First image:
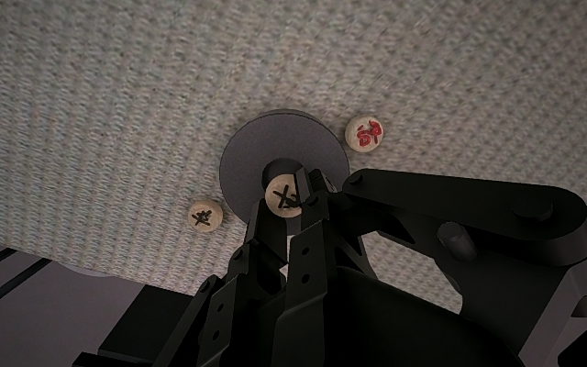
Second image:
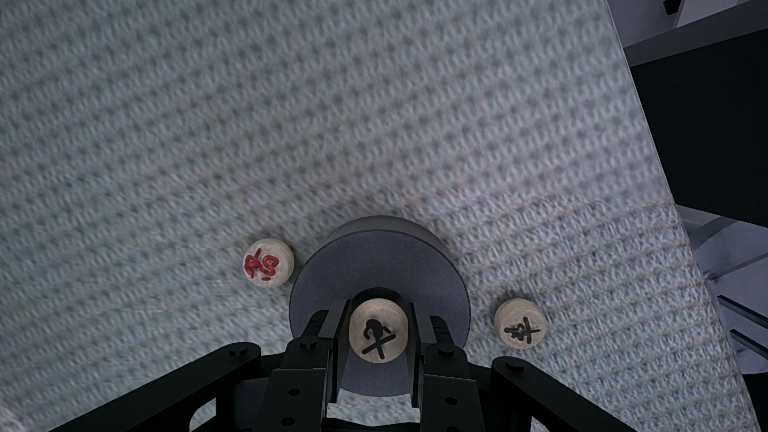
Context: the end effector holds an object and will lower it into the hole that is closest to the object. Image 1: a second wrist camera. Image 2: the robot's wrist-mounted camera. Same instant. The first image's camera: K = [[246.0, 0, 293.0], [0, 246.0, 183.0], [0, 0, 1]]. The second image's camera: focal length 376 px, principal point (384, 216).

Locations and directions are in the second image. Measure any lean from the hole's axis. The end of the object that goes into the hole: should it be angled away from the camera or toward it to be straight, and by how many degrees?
Toward the camera, 4.2°
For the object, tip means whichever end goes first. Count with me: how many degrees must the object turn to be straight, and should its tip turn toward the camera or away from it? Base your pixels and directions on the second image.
4.2 degrees, toward the camera.
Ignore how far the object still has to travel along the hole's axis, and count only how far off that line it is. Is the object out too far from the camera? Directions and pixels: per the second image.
No
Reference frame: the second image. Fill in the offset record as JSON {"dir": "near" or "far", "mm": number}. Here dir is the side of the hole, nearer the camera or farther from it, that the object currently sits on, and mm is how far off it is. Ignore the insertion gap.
{"dir": "near", "mm": 3.2}
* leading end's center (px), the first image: (287, 191)
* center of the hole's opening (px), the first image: (284, 180)
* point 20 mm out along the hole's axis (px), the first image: (283, 193)
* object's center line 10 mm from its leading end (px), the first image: (287, 199)
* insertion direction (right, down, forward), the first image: [-0.01, -0.37, 0.93]
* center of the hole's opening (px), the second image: (379, 318)
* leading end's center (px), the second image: (379, 324)
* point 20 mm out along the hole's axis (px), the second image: (376, 342)
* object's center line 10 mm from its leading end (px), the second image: (378, 335)
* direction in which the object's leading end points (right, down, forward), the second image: [0.02, -0.14, 0.99]
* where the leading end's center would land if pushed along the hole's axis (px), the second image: (380, 311)
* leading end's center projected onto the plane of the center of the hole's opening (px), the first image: (287, 184)
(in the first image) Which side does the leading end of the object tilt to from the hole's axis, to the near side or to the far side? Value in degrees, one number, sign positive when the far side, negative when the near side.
-3.6
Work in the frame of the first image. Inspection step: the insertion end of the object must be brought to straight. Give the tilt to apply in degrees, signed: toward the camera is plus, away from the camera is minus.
-3.6°
